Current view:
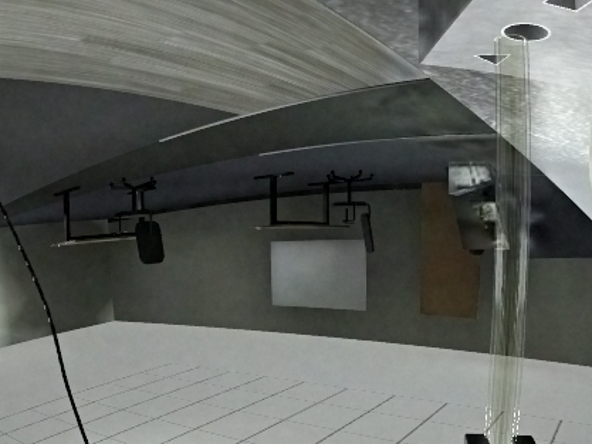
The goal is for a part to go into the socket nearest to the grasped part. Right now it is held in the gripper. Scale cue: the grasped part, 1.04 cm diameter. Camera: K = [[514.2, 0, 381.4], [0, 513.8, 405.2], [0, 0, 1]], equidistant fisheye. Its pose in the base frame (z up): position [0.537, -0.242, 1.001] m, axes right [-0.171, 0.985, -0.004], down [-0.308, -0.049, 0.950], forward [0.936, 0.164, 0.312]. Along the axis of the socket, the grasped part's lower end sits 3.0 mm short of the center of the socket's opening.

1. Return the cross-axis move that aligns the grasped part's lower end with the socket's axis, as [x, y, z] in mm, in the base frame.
[-1.6, 4.4, 0.0]

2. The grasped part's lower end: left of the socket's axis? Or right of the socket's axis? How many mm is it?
left, 5 mm

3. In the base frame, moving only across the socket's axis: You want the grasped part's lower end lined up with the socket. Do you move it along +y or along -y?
+y

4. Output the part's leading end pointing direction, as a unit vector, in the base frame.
[0.01, 0.00, -1.00]

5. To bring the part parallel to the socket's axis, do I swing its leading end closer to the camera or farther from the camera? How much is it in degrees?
closer, 1 degree

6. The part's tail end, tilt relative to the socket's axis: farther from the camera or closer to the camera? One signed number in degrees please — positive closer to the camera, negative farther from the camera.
1

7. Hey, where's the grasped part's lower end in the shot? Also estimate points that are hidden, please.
(511, 40)

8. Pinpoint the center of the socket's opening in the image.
(526, 32)

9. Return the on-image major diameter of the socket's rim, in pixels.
44 px

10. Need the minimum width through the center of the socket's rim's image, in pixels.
16 px

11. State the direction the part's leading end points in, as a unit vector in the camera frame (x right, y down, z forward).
[0.01, -0.95, -0.30]

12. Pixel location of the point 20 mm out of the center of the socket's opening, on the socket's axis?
(528, 90)

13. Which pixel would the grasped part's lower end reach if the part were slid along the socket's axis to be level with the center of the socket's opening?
(510, 31)

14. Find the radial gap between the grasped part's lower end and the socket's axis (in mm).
5 mm
